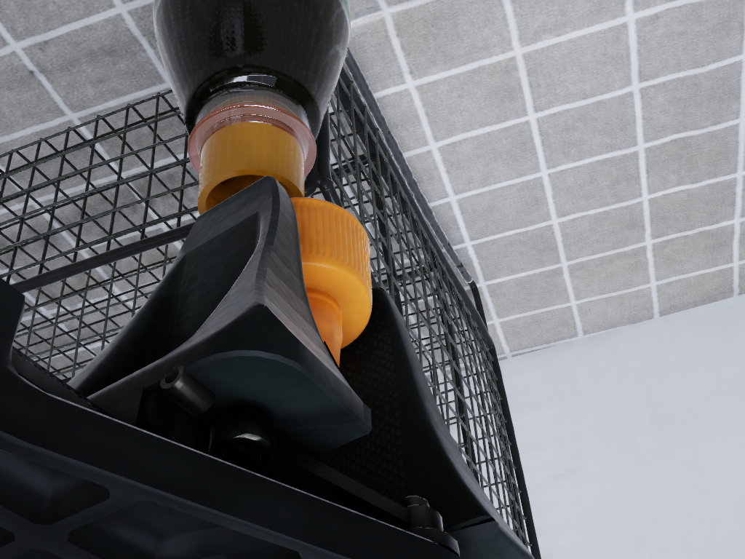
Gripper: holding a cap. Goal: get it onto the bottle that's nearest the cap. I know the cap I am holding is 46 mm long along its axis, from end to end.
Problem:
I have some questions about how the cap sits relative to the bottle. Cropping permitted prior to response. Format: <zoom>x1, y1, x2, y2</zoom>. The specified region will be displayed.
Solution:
<zoom>150, 30, 510, 390</zoom>
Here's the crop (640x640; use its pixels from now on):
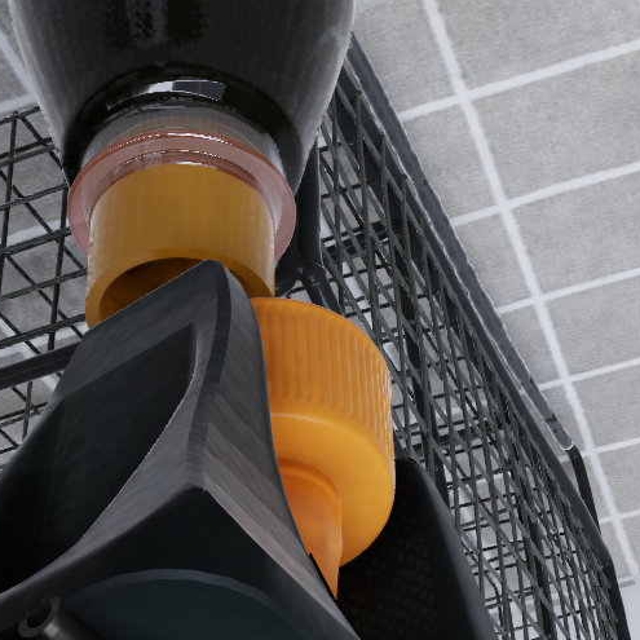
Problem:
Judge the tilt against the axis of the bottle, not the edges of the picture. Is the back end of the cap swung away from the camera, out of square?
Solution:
No
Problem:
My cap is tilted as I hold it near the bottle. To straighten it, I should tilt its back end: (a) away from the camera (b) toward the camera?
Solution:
a
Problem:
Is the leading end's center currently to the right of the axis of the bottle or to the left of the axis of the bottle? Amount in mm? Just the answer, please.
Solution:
right, 11 mm
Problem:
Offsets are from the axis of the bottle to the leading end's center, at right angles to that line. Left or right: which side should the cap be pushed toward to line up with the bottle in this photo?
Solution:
left
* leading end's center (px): (266, 394)
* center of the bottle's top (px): (181, 315)
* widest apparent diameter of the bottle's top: 192 px
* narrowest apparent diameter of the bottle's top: 129 px
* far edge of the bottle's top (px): (184, 377)
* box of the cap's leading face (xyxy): [140, 295, 390, 483]
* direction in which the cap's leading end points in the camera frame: [-0.10, -0.68, 0.73]
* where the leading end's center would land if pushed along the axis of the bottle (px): (263, 311)
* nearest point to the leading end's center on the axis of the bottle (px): (181, 399)
